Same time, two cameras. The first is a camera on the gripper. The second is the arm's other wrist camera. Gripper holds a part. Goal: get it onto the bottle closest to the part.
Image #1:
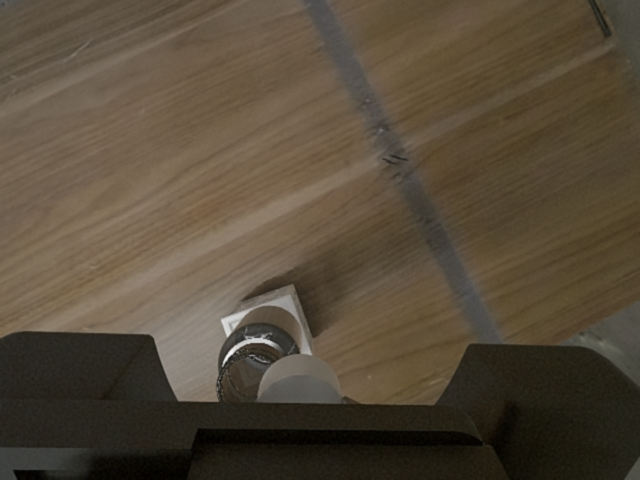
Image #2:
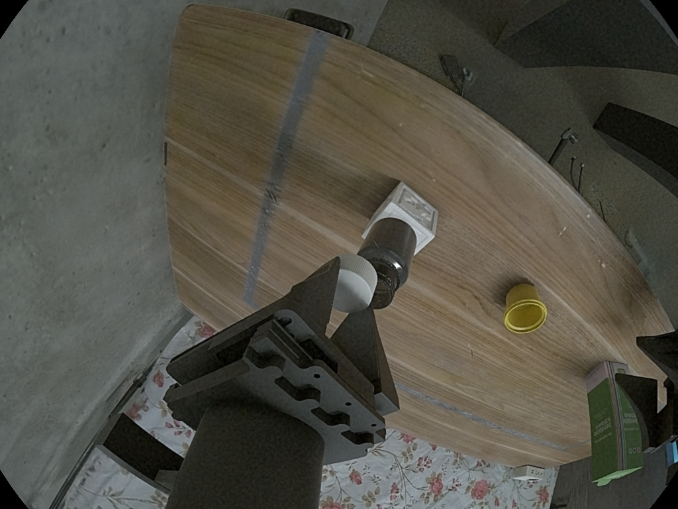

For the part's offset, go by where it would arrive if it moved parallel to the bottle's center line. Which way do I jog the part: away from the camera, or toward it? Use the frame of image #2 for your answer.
away
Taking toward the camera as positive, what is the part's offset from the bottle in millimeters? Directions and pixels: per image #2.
13.4 mm
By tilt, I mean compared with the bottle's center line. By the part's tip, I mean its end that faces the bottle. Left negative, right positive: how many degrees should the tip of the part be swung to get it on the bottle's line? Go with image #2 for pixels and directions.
3°
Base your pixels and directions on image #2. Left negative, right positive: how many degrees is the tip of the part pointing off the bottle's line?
-3°
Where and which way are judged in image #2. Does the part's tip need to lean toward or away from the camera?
It needs to lean toward the camera.
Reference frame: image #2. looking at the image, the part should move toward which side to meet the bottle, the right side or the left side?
the right side
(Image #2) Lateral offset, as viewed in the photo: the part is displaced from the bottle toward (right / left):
Left
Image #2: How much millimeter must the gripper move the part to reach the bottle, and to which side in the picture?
18.3 mm to the right
